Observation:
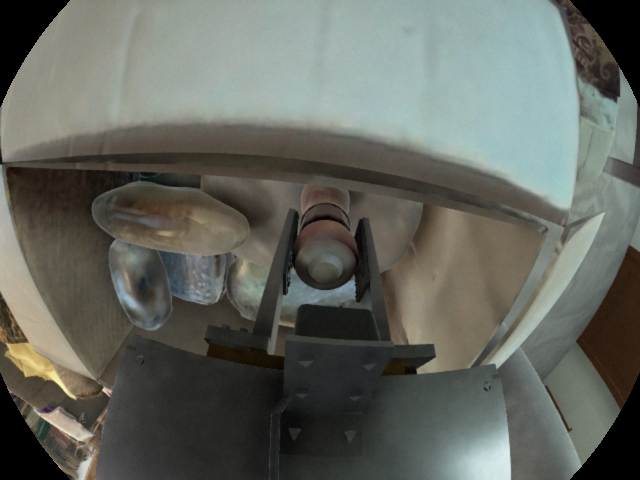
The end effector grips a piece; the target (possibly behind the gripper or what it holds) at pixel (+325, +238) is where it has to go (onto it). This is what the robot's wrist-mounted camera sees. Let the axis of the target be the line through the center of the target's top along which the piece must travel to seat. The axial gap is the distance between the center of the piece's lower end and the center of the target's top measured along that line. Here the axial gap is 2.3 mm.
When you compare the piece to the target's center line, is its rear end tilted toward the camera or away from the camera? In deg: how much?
away, 1°
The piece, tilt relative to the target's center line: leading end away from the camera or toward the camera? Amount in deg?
toward, 1°
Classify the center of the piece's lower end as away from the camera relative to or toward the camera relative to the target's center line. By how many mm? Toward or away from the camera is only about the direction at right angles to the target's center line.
away, 5.2 mm
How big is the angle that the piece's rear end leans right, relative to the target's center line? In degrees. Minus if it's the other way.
1
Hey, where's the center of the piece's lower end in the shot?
(325, 246)
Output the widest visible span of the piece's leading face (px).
59 px
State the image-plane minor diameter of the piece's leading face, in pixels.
51 px
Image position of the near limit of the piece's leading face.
(325, 219)
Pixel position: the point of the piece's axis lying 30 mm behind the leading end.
(325, 273)
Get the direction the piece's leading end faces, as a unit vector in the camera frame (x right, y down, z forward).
[0.01, -0.46, 0.89]
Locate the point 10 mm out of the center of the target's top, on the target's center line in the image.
(324, 245)
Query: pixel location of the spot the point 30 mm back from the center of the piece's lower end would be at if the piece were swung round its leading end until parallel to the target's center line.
(325, 272)
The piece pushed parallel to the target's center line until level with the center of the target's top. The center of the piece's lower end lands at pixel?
(325, 245)
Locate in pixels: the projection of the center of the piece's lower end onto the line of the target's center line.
(324, 239)
